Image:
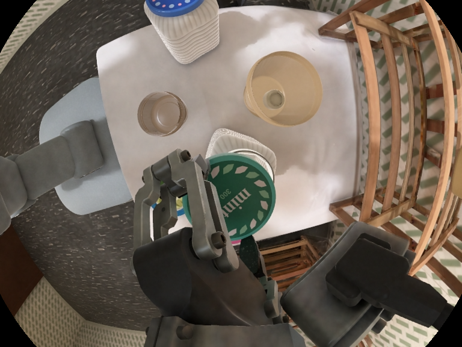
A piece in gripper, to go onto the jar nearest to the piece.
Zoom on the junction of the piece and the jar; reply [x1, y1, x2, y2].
[130, 50, 320, 240]
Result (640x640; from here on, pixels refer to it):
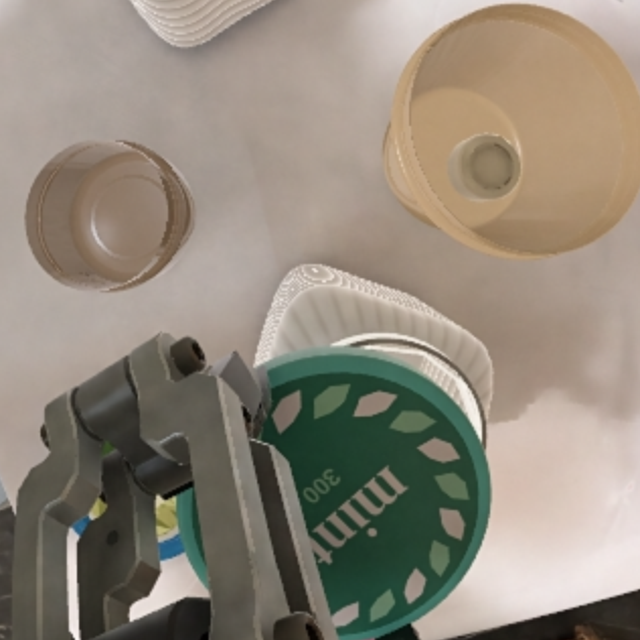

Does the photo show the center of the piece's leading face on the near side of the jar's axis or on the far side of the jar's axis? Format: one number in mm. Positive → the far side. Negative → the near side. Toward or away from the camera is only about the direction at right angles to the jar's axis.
-14
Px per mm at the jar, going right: 2.6
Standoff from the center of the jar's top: 62 mm

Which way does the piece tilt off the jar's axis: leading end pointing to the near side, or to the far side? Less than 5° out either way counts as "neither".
neither

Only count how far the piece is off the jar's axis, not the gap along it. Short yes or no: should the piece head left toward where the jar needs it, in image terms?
No
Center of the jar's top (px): (382, 447)
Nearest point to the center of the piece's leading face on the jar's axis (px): (412, 519)
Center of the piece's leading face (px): (333, 498)
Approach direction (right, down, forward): [-0.08, -0.30, 0.95]
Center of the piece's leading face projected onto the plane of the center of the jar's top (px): (322, 429)
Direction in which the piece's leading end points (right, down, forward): [-0.10, -0.27, 0.96]
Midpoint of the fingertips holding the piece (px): (324, 496)
